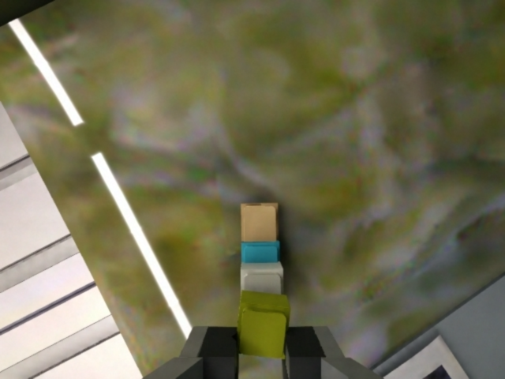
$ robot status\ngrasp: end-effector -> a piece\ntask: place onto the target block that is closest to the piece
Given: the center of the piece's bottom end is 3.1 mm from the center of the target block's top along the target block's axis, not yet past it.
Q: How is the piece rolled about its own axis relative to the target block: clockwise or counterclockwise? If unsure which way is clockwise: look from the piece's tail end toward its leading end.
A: Clockwise
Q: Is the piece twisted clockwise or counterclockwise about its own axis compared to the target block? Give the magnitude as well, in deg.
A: 7.5° clockwise
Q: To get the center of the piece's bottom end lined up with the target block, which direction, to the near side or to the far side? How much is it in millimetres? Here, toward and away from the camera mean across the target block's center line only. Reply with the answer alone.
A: 2 mm to the near side
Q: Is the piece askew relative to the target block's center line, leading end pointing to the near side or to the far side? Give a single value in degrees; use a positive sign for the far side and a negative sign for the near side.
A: +0.5
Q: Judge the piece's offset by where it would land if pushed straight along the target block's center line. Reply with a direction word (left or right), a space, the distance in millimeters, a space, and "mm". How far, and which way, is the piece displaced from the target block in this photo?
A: left 1 mm
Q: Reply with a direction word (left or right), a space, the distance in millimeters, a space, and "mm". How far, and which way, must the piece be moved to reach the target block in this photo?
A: right 1 mm
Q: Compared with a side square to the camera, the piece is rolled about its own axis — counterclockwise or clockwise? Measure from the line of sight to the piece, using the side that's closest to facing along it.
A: Clockwise
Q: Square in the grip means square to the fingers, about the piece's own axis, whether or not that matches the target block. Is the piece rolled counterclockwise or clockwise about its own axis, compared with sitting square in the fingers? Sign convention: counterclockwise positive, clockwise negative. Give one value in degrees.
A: -6.8
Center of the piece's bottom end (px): (261, 314)
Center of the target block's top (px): (262, 303)
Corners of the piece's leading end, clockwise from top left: (241, 289), (286, 294), (281, 340), (236, 335)
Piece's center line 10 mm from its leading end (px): (262, 331)
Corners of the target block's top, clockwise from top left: (243, 274), (281, 273), (282, 333), (244, 334)
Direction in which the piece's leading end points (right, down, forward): [0.01, 0.01, 1.00]
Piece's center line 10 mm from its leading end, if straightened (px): (263, 331)
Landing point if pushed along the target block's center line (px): (261, 310)
